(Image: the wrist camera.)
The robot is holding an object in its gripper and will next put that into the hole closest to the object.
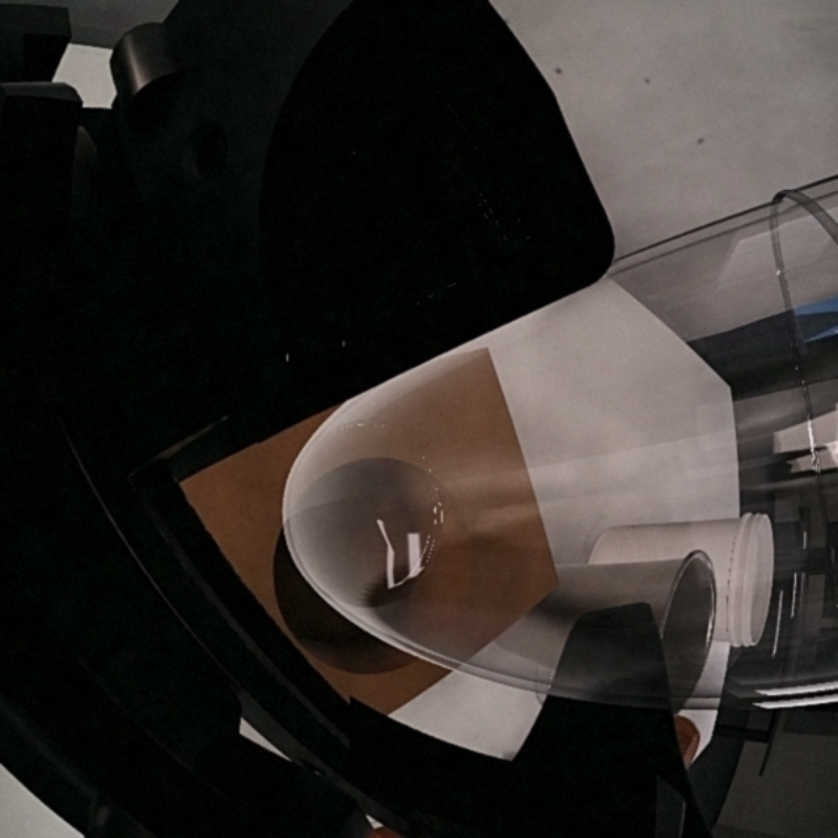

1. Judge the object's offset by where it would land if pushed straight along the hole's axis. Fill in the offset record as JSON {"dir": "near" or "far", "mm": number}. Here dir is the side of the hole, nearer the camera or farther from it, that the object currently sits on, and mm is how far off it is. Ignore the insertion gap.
{"dir": "near", "mm": 14}

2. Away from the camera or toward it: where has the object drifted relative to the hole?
Toward it

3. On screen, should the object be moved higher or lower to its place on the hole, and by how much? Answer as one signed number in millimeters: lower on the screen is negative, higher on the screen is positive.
-18 mm

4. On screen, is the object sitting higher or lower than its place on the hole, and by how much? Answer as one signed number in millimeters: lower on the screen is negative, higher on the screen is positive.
+18 mm

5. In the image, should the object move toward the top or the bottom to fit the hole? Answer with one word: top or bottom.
bottom

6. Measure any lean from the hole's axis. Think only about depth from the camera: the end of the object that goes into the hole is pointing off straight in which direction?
Toward the camera

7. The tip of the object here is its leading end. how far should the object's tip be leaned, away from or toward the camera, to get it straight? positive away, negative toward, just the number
+8°

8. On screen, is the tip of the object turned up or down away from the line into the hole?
down

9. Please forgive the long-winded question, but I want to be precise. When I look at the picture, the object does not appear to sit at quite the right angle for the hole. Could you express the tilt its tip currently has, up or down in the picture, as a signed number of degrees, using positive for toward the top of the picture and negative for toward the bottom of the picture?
-6°

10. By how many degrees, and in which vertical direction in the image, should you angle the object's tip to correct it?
6° up
